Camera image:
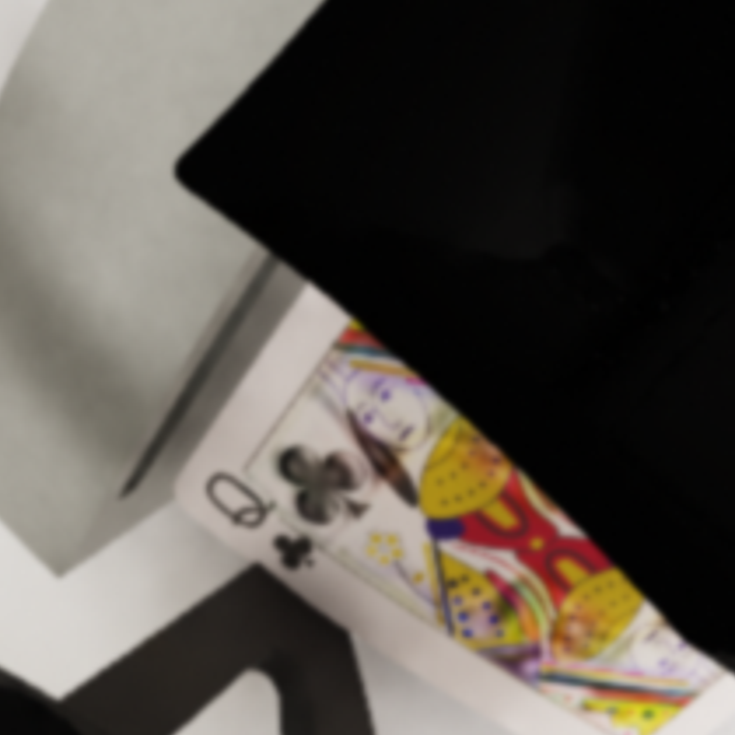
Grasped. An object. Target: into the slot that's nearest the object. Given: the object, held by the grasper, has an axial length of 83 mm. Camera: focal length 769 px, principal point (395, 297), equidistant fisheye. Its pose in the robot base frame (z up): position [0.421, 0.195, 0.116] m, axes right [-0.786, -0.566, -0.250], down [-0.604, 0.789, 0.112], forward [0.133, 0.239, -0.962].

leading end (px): (266, 344)
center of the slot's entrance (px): (237, 316)
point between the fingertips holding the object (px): (433, 455)
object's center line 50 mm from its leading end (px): (587, 575)
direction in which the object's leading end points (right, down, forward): [-0.80, -0.60, 0.01]
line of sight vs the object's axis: 84°
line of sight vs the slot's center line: 74°
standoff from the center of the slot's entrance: 3.5 mm
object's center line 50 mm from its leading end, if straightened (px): (592, 595)
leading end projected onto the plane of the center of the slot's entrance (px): (245, 326)
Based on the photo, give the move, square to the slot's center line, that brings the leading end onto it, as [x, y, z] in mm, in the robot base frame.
[0.0, -2.4, 4.8]
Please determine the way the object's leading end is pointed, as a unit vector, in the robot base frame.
[0.99, -0.01, 0.12]
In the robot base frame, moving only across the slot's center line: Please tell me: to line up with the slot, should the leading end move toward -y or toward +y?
-y
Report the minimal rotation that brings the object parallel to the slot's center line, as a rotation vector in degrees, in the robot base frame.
[0, 7, 1]
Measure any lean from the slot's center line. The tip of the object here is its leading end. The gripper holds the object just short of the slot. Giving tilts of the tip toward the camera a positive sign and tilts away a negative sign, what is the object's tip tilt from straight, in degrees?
+7°
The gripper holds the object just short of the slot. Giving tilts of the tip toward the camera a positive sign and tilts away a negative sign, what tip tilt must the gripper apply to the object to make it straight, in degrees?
-7°
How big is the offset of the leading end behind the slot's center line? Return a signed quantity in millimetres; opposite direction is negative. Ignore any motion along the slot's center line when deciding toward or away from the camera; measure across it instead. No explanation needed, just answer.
5.4
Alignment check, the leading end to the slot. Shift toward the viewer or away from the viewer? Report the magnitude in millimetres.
toward, 5.4 mm
